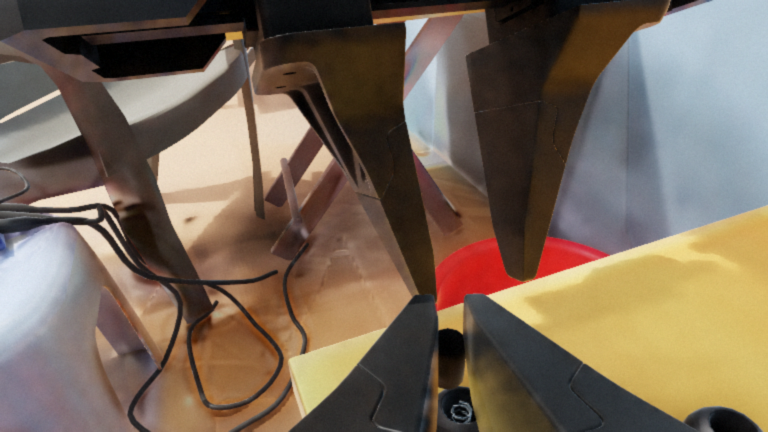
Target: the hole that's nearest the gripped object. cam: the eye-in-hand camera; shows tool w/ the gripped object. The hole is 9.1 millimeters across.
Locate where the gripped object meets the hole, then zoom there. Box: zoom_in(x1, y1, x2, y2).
zoom_in(360, 272, 520, 432)
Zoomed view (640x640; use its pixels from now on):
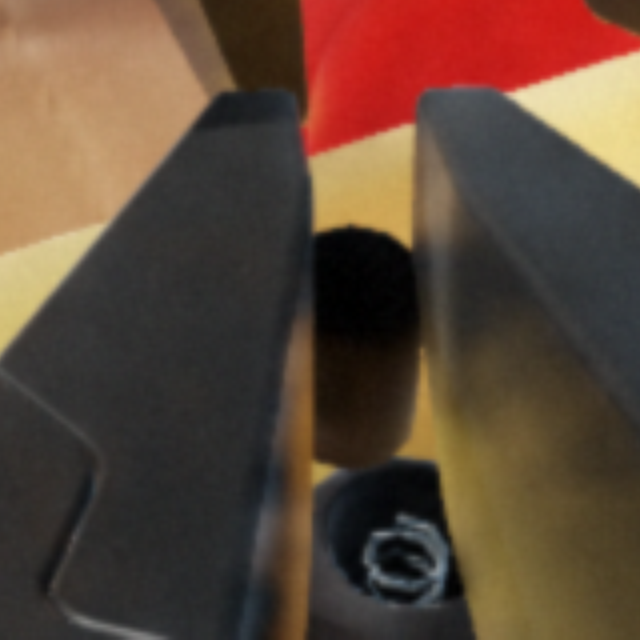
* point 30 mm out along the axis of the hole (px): [433, 141]
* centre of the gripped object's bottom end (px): [346, 413]
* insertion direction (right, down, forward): [0.04, 0.85, 0.53]
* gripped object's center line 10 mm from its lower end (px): [354, 308]
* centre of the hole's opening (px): [408, 534]
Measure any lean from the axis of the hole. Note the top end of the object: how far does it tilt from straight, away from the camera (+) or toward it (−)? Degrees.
-9°
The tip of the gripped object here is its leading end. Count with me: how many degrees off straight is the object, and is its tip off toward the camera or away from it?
9 degrees, away from the camera.
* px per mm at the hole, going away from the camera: 14.5
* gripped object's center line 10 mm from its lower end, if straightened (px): [351, 286]
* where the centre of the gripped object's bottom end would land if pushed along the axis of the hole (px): [343, 505]
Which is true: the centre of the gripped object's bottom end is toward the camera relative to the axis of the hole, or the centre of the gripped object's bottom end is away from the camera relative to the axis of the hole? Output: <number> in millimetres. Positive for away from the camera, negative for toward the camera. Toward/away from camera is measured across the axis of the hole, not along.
+1.6
